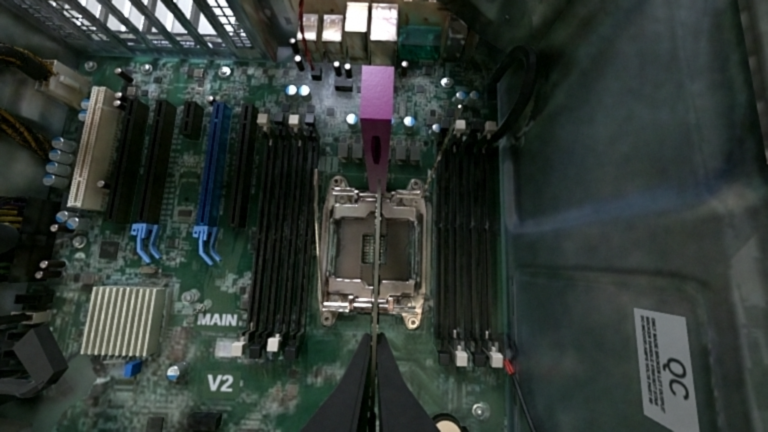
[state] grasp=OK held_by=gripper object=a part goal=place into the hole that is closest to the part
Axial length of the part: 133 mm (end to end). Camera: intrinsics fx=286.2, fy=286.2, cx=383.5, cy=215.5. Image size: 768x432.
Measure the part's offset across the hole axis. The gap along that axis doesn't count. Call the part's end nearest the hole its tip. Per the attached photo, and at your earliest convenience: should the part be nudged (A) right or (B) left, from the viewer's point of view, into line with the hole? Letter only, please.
B

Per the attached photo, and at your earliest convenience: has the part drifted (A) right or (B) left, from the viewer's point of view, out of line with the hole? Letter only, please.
A

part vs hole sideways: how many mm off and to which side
2.1 mm, right

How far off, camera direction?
9.3 mm too far from the camera.

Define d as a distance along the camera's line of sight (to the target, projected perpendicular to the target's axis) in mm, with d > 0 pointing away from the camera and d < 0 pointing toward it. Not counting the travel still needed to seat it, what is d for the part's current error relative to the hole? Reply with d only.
9.3

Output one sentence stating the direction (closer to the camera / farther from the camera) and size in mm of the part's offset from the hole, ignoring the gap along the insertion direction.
The part is 9.3 mm farther from the camera.

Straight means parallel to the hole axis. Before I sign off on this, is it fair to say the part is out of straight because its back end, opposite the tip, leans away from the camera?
No

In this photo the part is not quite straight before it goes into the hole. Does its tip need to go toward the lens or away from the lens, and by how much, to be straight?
Toward the lens, 10°
